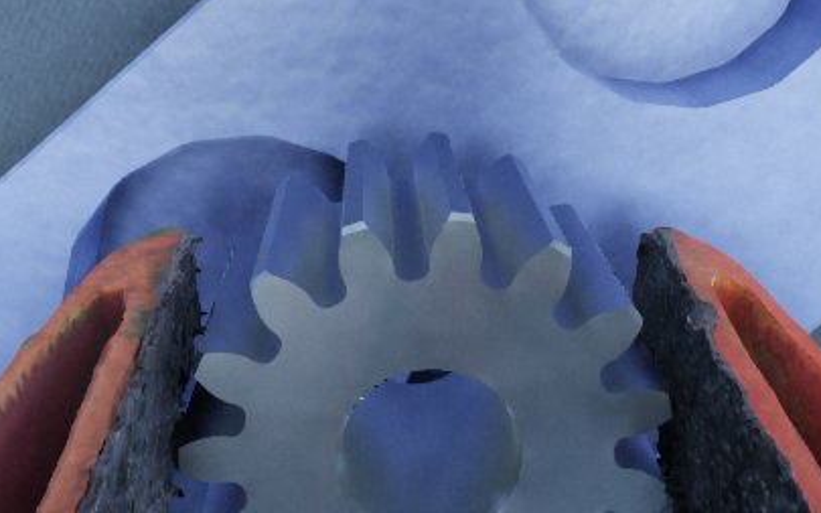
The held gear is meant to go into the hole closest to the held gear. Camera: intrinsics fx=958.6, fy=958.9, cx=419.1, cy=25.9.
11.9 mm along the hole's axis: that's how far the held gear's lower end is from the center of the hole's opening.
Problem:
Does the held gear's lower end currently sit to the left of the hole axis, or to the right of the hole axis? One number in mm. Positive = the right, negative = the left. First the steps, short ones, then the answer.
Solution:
Leading end at (414, 318), hole at (246, 310)
Gap along the axis ≈ 11.9 mm
Pushed straight in, it lands at (409, 274)
Its miss has a component of 159.3 px to the right
Scale that way ≈ 8.25 px/mm
Offset = 159.3 / 8.25 = 19.3 mm
So: 19.3
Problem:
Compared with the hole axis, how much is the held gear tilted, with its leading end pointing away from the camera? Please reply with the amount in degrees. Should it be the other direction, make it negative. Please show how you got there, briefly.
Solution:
Leading end at (414, 318)
20 mm back along its center line: (425, 420)
If it were straight, that would be at (426, 418)
The difference has a component of 1.8 px further from the camera
At about 10.47 px/mm, that's 1.8 / 10.47 = 0.2 mm
Its tail end leans asin(0.2 / 20) = 1° that way, so its leading end points nearer to the camera
So: -1
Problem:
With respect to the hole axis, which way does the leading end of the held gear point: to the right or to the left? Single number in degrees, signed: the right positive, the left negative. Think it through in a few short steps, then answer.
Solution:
Leading end at (414, 318)
20 mm back along its center line: (425, 420)
If it were straight, that would be at (426, 418)
The difference has a component of 0.3 px to the left
At about 11.18 px/mm, that's 0.3 / 11.18 = 0.0 mm
Its tail end leans asin(0.0 / 20) = 0° that way
So: 0
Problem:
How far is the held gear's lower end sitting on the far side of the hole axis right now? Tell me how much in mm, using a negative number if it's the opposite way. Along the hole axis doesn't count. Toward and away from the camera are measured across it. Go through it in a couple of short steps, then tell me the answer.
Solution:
Leading end at (414, 318), hole at (246, 310)
Gap along the axis ≈ 11.9 mm
Pushed straight in, it lands at (409, 274)
Its miss has a component of 47.7 px nearer to the camera
Scale that way ≈ 7.81 px/mm
Offset = 47.7 / 7.81 = 6.1 mm
So: -6.1
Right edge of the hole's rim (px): (426, 322)
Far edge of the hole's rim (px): (233, 477)
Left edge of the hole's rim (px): (61, 298)
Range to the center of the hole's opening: 12.3 cm
